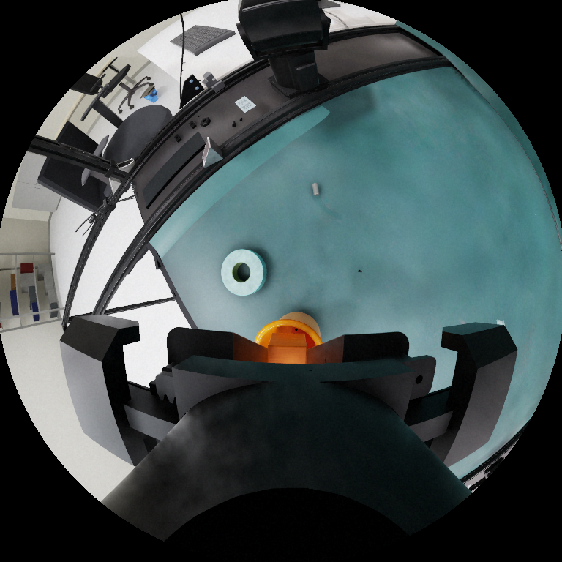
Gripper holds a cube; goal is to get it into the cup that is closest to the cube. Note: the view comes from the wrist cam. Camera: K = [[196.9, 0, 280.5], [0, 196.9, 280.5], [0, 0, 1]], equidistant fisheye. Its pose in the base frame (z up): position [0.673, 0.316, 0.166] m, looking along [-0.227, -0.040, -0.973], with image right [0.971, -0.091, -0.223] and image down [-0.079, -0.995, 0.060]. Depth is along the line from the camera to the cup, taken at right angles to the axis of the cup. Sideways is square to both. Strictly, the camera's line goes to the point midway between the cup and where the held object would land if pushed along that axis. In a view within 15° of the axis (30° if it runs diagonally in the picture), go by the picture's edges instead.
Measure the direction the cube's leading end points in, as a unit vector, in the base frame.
[-0.16, 0.04, -0.99]
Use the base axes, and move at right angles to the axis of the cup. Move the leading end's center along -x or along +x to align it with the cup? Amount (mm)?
-x, 1.6 mm
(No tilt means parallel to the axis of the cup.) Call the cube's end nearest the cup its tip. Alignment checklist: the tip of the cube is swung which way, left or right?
left
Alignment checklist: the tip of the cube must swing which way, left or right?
right
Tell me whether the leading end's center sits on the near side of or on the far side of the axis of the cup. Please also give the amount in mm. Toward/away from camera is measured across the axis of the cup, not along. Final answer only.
near side, 7.4 mm
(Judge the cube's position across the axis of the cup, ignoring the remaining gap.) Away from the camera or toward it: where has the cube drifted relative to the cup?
Toward it
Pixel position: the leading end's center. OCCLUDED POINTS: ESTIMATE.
[287, 347]
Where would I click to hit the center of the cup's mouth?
[287, 355]
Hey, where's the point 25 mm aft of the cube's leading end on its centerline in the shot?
[287, 362]
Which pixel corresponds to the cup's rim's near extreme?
[300, 328]
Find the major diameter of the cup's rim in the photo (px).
62 px
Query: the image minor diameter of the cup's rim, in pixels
54 px
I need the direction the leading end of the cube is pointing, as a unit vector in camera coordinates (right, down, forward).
[0.06, -0.09, 0.99]
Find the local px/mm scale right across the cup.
1.2
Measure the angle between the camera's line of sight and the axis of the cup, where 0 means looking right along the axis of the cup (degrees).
27°
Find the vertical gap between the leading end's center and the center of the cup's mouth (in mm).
2.4 mm
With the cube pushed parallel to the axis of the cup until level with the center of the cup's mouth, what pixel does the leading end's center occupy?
[288, 346]
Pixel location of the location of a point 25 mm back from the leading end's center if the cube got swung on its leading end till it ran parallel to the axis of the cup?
[280, 361]
